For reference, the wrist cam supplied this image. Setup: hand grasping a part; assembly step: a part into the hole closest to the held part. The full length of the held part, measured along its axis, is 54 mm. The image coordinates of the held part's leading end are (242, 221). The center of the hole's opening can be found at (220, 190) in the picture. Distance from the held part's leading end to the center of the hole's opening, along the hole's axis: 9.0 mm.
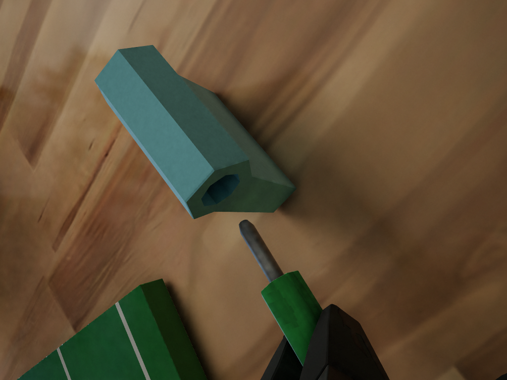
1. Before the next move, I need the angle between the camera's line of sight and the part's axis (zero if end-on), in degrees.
69°
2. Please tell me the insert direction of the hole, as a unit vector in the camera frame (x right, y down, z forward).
[-0.58, -0.71, 0.39]
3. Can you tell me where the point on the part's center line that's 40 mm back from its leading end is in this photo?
(308, 330)
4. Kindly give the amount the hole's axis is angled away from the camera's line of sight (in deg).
65°
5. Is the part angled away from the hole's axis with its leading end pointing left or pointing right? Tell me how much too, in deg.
Right, 7°
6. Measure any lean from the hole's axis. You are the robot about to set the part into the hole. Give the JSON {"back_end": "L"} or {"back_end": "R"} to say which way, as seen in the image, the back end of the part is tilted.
{"back_end": "L"}
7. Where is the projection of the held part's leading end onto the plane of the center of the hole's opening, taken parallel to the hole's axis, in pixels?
(226, 201)
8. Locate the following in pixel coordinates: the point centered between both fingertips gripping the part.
(325, 324)
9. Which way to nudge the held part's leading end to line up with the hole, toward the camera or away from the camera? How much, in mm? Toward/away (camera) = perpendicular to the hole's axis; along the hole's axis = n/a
Toward, 9.9 mm
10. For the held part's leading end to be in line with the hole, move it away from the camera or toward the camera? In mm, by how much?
Toward, 9.9 mm
